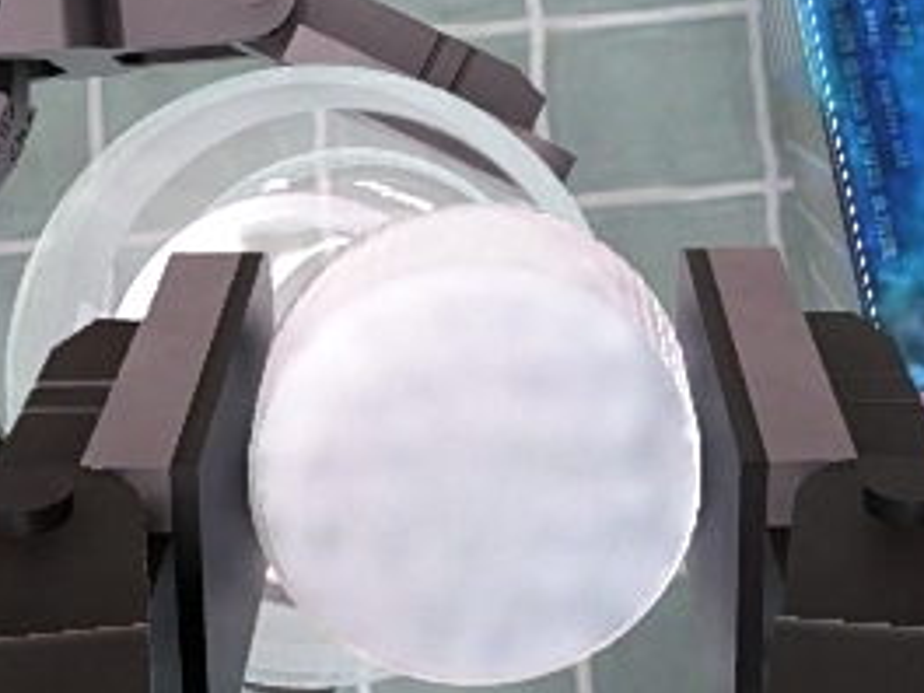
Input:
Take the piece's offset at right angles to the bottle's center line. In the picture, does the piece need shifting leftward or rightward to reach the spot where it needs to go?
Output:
It needs shifting leftward.
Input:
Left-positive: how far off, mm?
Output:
-14.1 mm
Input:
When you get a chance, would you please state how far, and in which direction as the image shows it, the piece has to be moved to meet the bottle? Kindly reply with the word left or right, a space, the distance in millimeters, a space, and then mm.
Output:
left 14.1 mm
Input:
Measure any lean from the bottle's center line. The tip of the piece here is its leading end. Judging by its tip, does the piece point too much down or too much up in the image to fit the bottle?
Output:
up
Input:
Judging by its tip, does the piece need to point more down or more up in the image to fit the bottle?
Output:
down
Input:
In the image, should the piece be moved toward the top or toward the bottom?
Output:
Top
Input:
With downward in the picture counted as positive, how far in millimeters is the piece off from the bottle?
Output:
+0.7 mm
